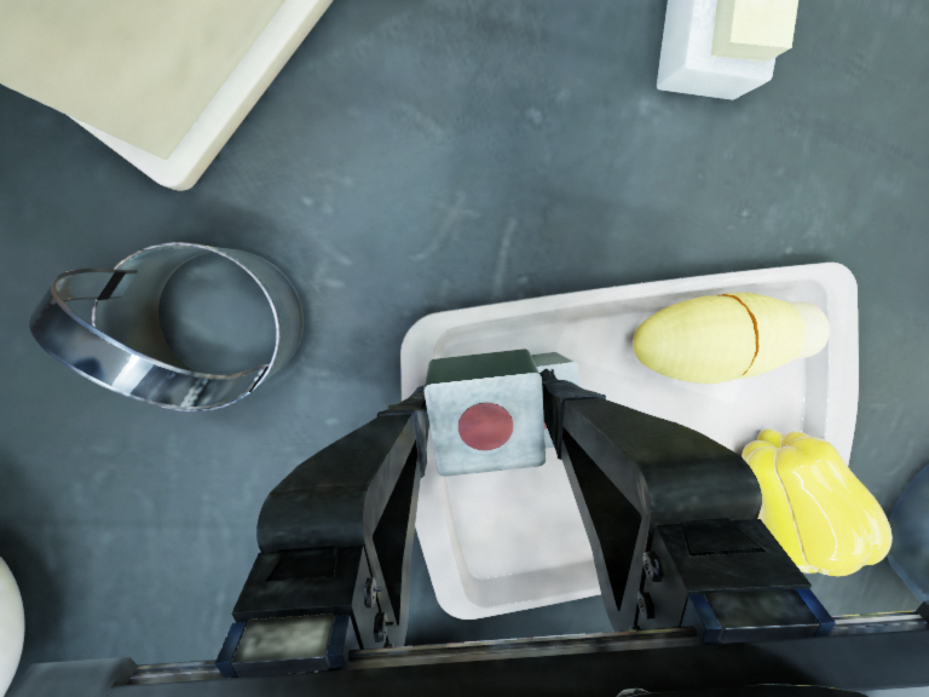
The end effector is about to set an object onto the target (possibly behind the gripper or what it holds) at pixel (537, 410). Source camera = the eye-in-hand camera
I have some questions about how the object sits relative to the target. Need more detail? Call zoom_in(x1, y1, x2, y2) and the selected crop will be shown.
zoom_in(220, 130, 600, 510)
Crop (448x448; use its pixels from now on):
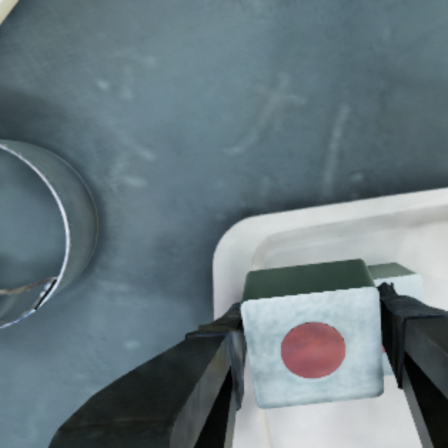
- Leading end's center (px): (310, 314)
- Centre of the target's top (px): (374, 330)
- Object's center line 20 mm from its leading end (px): (314, 348)
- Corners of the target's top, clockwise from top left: (317, 287), (423, 273), (427, 371), (326, 387)
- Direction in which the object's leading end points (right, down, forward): [-0.02, -0.36, 0.93]
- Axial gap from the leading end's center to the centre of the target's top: 6.0 mm
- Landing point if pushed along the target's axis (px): (307, 309)
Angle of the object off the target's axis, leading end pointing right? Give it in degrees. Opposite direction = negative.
6.8
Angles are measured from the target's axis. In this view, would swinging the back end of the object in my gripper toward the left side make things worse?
Yes
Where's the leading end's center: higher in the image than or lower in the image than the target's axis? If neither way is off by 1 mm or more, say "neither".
Higher
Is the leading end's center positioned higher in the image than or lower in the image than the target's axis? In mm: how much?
Higher, 8.6 mm
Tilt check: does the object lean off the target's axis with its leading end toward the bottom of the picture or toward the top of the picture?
Up
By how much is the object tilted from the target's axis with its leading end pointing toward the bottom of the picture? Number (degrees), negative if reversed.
-10.2
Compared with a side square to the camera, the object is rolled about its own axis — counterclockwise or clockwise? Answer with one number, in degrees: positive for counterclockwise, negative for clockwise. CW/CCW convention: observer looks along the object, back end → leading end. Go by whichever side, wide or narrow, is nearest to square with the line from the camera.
-1.1
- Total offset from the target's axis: 25.3 mm
